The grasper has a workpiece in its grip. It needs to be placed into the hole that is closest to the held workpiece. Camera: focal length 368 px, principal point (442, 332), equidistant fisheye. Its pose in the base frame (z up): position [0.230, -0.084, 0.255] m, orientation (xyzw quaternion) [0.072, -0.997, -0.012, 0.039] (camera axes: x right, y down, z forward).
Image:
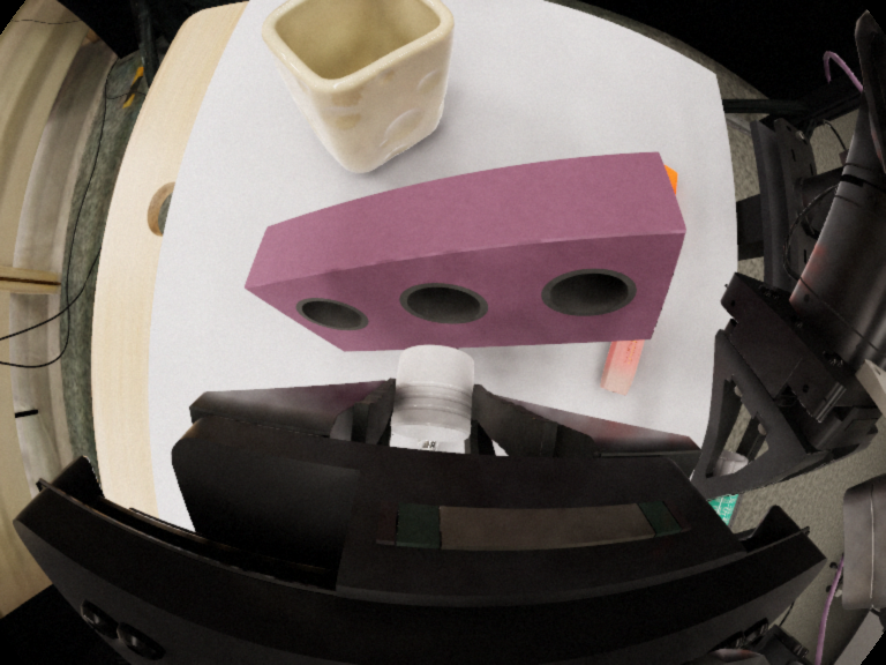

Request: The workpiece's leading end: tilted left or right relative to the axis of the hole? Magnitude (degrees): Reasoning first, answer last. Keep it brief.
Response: Leading end at (436, 360)
20 mm back along its center line: (431, 418)
If it were straight, that would be at (430, 419)
The difference has a component of 0.9 px right
At about 3.13 px/mm, that's 0.9 / 3.13 = 0.3 mm
Its tail end leans asin(0.3 / 20) = 1° that way, so its leading end points left
So: 1 deg left

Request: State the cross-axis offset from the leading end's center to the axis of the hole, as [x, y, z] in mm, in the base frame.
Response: [-0.1, -0.3, 0.7]

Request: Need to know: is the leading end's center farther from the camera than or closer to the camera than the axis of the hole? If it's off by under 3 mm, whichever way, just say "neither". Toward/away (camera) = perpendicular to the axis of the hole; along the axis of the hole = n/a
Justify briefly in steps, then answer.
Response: Leading end at (436, 360), hole at (443, 305)
Gap along the axis ≈ 20.5 mm
Pushed straight in, it lands at (443, 306)
Its miss has a component of 0.9 px farther from the camera
Scale that way ≈ 1.24 px/mm
Offset = 0.9 / 1.24 = 0.7 mm
So: neither

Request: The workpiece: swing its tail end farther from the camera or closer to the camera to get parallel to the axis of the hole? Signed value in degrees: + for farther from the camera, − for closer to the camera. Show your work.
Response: If it were straight, the workpiece would be seen about 72° from end-on
It's seen about 67° from end-on
Its tail end leans 72 - 67 = 5° closer to the camera, so its leading end points farther from the camera
So: 5

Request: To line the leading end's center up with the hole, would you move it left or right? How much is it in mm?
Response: 0.2 mm right

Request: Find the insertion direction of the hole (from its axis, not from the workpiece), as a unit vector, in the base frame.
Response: [0.00, -0.92, -0.39]

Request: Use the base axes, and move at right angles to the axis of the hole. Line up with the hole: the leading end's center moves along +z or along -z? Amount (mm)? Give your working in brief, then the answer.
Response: Move right ≈ 0.2 mm, along [-1.00, -0.03, 0.07]
Move farther from the camera ≈ -0.8 mm, along [-0.08, 0.39, -0.92]
z: 0.2 × 0.07 + -0.8 × -0.92 = 0.8 mm
So: 0.8 mm +z
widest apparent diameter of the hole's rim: 74 px
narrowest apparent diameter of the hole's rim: 33 px
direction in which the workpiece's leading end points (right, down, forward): [0.08, -0.88, 0.46]
